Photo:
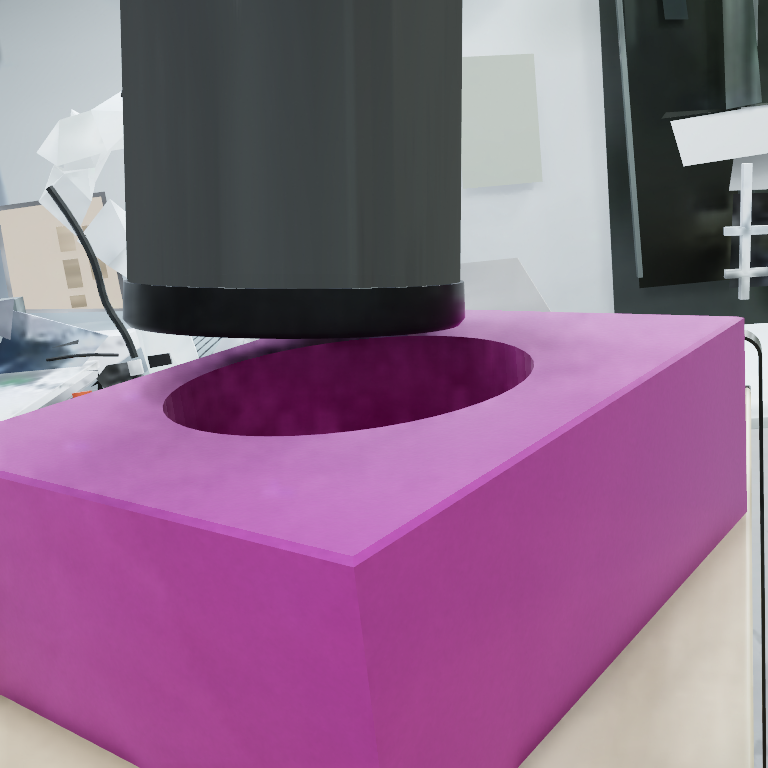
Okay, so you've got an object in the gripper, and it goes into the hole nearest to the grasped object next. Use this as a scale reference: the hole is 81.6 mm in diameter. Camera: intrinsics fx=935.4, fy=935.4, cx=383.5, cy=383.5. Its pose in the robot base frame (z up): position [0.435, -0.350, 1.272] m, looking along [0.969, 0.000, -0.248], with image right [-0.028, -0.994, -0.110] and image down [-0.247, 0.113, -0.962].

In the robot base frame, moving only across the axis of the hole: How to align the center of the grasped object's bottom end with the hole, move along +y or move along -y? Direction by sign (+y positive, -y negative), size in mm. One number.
-11.5
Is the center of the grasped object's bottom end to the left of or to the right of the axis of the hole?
Left
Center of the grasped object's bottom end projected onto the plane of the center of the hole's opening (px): (302, 362)
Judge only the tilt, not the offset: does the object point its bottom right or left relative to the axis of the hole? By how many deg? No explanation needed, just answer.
7.1 degrees left
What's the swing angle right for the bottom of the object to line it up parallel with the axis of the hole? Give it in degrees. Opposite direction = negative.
7.1
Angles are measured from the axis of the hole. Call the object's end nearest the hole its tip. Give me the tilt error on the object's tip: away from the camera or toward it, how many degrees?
Toward the camera, 5.0°
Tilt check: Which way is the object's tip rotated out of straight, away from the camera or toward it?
The tip is rotated 5.0° toward the camera.
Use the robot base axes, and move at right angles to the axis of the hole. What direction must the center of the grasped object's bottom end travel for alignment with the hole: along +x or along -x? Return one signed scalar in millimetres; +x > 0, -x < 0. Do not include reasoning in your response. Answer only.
-20.5
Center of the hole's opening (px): (348, 377)
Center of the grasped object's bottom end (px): (296, 321)
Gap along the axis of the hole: 10.2 mm
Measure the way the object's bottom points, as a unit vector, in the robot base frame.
[-0.09, 0.12, -0.99]
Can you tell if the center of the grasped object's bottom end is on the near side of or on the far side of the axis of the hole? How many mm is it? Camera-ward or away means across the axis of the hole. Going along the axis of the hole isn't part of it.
21.2 mm to the far side
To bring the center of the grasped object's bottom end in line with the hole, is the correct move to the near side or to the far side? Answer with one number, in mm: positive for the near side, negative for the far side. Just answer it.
21.2
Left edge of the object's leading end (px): (125, 321)
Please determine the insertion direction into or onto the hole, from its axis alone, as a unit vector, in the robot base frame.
[0.00, 0.00, -1.00]
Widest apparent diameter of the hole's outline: 374 px
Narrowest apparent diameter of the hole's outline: 90 px
